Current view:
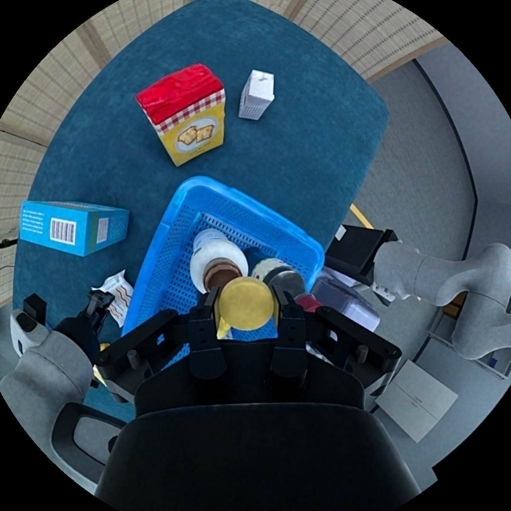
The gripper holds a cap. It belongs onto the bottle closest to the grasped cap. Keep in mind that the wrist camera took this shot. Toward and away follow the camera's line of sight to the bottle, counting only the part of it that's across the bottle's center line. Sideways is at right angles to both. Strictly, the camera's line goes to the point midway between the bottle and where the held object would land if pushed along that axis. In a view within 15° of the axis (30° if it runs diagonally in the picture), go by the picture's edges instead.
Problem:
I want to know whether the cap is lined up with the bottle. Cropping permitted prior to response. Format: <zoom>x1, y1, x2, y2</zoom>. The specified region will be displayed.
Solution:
<zoom>180, 230, 290, 340</zoom>
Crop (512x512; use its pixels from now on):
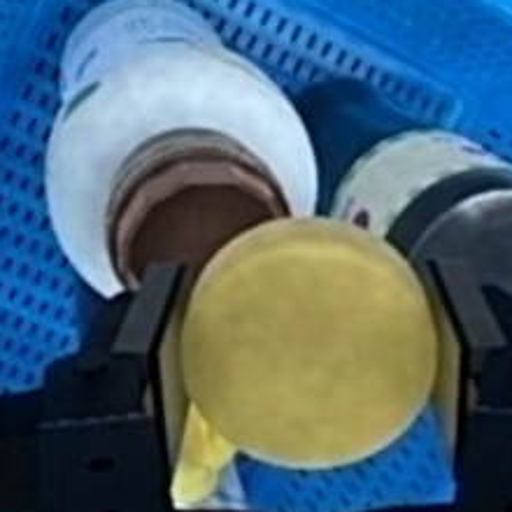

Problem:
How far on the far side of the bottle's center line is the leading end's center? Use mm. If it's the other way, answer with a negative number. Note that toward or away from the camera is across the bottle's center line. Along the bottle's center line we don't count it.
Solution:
7.4

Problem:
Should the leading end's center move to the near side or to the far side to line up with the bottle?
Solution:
near side

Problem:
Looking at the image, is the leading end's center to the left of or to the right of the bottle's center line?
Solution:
right

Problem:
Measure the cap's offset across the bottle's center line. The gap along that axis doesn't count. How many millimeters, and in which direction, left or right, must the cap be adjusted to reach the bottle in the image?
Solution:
10.9 mm, left

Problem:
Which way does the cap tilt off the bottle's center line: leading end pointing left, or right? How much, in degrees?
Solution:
right, 12°

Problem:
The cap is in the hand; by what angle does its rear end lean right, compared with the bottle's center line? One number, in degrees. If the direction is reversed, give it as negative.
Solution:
-12

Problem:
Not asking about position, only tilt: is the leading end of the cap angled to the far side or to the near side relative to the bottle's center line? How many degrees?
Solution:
far side, 5°

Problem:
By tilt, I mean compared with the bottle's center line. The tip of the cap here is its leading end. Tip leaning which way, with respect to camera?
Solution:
Away from the camera.

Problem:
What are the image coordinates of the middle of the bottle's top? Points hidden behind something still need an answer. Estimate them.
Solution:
(209, 261)

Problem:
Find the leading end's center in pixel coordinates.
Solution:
(308, 327)

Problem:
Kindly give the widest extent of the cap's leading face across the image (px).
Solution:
239 px

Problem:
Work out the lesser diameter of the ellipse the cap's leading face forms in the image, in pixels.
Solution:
214 px

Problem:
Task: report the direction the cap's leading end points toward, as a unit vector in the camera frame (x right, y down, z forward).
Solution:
[-0.04, -0.21, 0.98]

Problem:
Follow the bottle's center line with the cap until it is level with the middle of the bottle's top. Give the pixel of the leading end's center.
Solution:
(276, 269)
